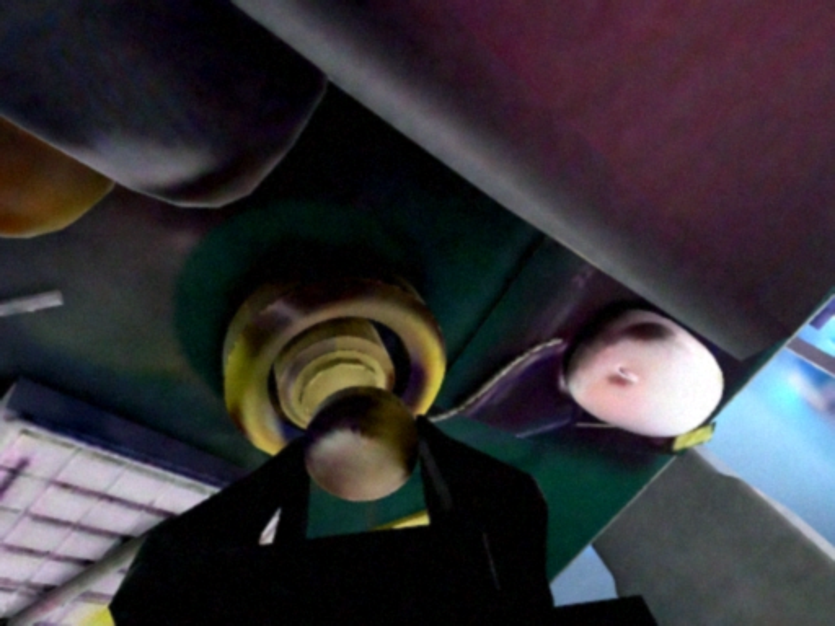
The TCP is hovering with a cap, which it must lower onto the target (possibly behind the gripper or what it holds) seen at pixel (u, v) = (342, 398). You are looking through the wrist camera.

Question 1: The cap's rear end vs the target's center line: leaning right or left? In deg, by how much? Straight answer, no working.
left, 10°
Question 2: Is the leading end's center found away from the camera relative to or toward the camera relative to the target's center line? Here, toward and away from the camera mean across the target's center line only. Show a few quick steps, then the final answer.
Leading end at [362, 437], target at [342, 398]
Gap along the axis ≈ 32.9 mm
Pushed straight on, it lands at [343, 384]
Its miss has a component of 12.6 px toward the camera
Scale that way ≈ 1.9 px/mm
Offset = 12.6 / 1.9 = 6.6 mm
Answer: toward
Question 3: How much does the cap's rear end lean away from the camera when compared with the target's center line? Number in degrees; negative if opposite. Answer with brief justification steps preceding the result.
Leading end at [362, 437]
10 mm back along its center line: [361, 451]
If it were straight, that would be at [369, 457]
The difference has a component of 6.5 px toward the camera
At about 2.1 px/mm, that's 6.5 / 2.1 = 3.1 mm
Its rear end leans asin(3.1 / 10) = 18° that way, so its leading end points away from the camera
Answer: -18
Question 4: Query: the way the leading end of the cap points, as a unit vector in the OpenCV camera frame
[-0.08, -0.24, 0.97]
